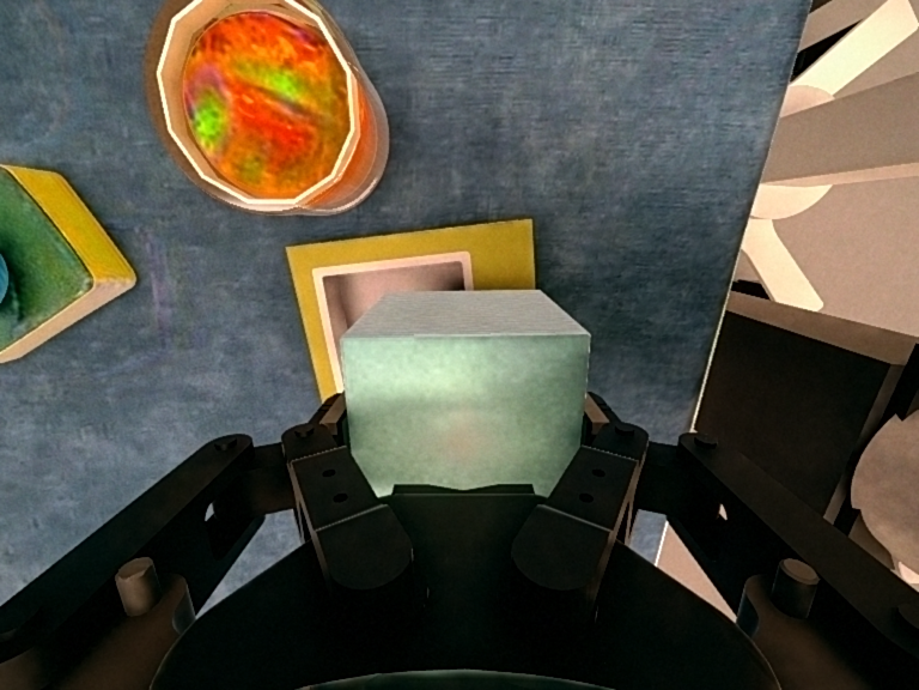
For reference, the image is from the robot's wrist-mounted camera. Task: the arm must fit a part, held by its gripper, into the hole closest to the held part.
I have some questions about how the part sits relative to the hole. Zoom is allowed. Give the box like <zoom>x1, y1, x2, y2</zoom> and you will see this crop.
<zoom>260, 30, 750, 520</zoom>
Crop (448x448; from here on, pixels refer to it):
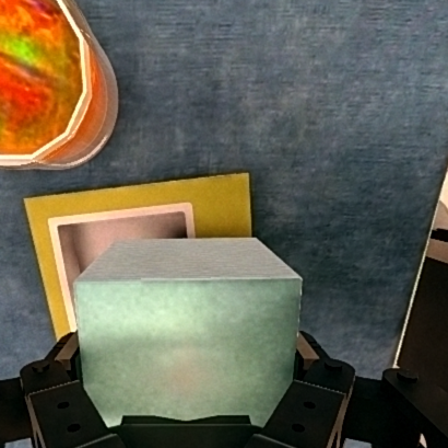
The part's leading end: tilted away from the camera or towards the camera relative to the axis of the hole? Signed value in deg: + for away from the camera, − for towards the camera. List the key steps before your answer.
Leading end at [185, 306]
50 mm back along its center line: [185, 351]
If it were straight, that would be at [186, 351]
The difference has a component of 0.4 px towards the camera
At about 2.34 px/mm, that's 0.4 / 2.34 = 0.2 mm
Its tail end leans asin(0.2 / 50) = 0° that way
Answer: 0
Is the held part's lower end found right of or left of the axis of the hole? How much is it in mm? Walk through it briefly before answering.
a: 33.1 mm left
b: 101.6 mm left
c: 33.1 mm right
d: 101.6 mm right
Leading end at [185, 306], hole at [129, 281]
Gap along the axis ≈ 25.6 mm
Pushed straight in, it lands at [185, 291]
Its miss has a component of 56.2 px right
Scale that way ≈ 1.7 px/mm
Offset = 56.2 / 1.7 = 33.1 mm
Answer: c
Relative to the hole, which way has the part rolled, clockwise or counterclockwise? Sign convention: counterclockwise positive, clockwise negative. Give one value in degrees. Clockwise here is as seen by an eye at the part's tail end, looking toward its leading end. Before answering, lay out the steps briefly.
Across its leading end, its midline runs from [117, 307] to [253, 306]
Matched to the hole, that would run from [118, 313] to [253, 299]
So it's rolled about 5° clockwise
Answer: -5
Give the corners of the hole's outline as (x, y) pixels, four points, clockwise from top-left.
[55, 225], [184, 210], [197, 333], [80, 344]
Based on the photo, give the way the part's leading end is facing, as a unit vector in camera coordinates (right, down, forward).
[0.01, -0.29, 0.96]
